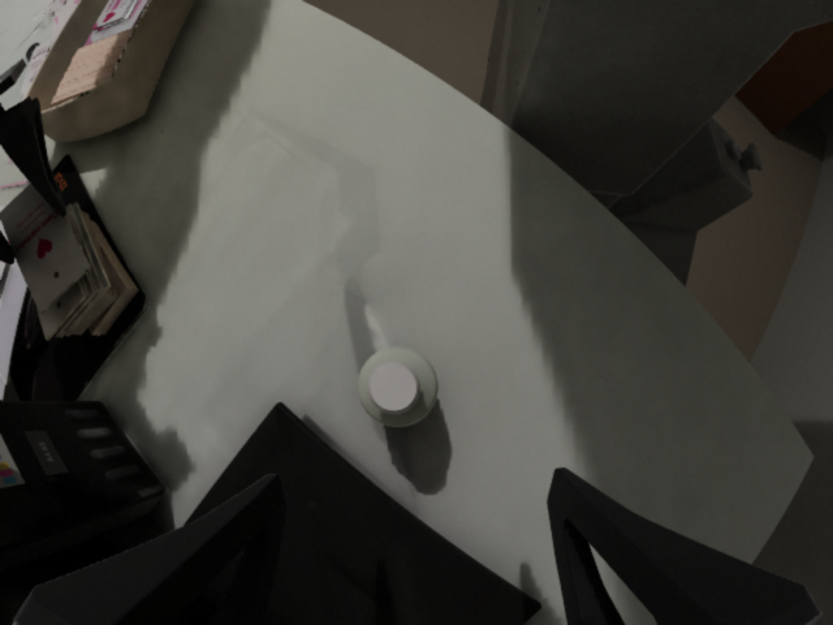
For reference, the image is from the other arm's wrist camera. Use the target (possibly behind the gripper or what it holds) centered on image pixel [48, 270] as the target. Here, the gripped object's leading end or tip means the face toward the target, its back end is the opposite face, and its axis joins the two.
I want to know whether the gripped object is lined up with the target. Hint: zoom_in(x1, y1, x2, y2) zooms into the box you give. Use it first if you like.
zoom_in(0, 110, 290, 400)
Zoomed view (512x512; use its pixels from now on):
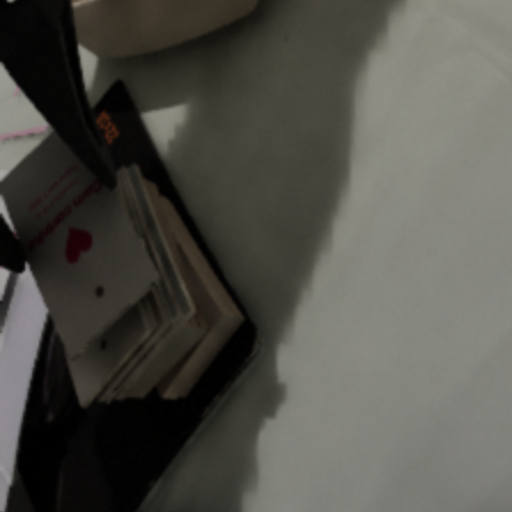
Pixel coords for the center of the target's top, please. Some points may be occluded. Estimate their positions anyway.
(85, 283)
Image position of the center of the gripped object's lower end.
(73, 229)
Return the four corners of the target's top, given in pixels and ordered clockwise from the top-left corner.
(99, 170), (147, 330), (80, 408), (37, 245)
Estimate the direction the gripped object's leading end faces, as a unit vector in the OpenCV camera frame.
[-0.31, 0.12, 0.94]
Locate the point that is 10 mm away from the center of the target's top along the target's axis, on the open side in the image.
(68, 277)
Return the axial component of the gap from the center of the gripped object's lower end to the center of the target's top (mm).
21.2 mm
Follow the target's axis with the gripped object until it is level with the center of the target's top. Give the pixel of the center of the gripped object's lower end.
(108, 245)
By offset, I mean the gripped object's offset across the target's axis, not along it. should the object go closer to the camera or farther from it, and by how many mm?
farther from the camera, 7.8 mm
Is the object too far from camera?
No
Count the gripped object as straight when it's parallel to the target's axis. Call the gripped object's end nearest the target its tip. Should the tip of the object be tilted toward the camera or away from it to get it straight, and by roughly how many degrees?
Toward the camera, 18°
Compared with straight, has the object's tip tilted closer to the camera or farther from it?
Farther from the camera.
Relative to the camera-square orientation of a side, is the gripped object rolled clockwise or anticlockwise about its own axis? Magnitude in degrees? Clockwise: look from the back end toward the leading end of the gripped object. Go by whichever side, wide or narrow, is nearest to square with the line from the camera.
clockwise, 29 deg
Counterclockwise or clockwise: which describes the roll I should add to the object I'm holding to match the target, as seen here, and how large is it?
Clockwise, 3°.
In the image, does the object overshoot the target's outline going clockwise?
No.
